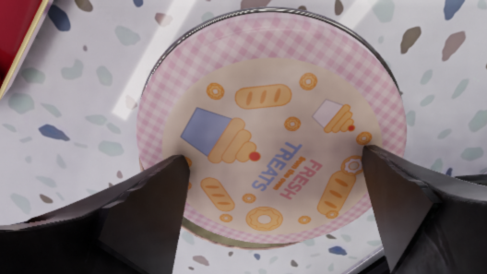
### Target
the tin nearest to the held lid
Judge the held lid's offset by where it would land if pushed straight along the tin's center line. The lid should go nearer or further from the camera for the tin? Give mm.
Further, 25.8 mm.

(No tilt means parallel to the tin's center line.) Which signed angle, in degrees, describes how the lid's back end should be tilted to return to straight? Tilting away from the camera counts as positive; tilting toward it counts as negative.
-4°

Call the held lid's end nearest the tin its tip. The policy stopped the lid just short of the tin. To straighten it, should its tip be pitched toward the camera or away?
Its tip should be pitched away from the camera.

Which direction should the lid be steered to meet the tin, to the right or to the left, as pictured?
It should be steered to the left.
